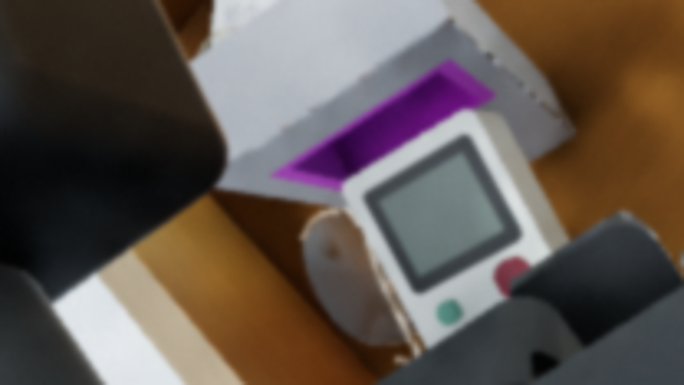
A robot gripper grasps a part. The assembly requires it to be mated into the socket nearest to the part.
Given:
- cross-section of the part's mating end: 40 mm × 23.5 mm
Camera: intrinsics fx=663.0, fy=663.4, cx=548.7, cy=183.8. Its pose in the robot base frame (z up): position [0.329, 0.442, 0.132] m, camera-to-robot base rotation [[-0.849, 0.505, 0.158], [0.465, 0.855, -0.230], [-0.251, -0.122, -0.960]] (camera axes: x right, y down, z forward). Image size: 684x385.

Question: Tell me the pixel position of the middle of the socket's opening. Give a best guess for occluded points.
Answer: (390, 132)
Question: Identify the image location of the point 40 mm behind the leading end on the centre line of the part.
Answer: (494, 280)
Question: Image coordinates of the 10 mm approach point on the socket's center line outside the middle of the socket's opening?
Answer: (406, 165)
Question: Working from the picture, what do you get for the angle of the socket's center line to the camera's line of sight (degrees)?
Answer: 67°
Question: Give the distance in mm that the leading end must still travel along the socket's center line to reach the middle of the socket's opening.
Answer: 6 mm
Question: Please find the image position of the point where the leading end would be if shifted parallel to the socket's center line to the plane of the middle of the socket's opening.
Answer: (411, 126)
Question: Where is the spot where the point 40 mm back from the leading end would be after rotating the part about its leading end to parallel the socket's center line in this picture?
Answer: (489, 281)
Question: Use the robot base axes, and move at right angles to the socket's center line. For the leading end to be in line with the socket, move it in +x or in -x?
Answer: +x
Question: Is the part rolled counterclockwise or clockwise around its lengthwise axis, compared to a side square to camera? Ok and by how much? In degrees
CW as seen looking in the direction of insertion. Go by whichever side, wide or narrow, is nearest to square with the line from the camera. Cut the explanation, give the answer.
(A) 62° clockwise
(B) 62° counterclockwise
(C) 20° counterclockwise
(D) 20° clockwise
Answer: C
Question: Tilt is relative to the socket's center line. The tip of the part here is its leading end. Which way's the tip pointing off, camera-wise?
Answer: Toward the camera.
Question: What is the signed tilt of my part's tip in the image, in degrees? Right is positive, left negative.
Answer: -2°
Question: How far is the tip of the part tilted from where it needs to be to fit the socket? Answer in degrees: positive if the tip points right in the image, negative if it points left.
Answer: -2°
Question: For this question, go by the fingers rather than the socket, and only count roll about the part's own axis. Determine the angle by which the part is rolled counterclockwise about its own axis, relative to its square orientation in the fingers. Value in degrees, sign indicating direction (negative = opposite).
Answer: 6
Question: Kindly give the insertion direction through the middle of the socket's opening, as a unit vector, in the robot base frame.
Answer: [0.00, -1.00, 0.00]
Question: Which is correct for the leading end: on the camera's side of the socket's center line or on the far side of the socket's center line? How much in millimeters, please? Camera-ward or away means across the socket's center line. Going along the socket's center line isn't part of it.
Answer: Far side, 2 mm
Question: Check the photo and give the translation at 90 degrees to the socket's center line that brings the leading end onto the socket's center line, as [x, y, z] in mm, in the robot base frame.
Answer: [4.7, 0.0, 3.9]
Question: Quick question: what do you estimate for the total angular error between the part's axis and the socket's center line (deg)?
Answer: 12°
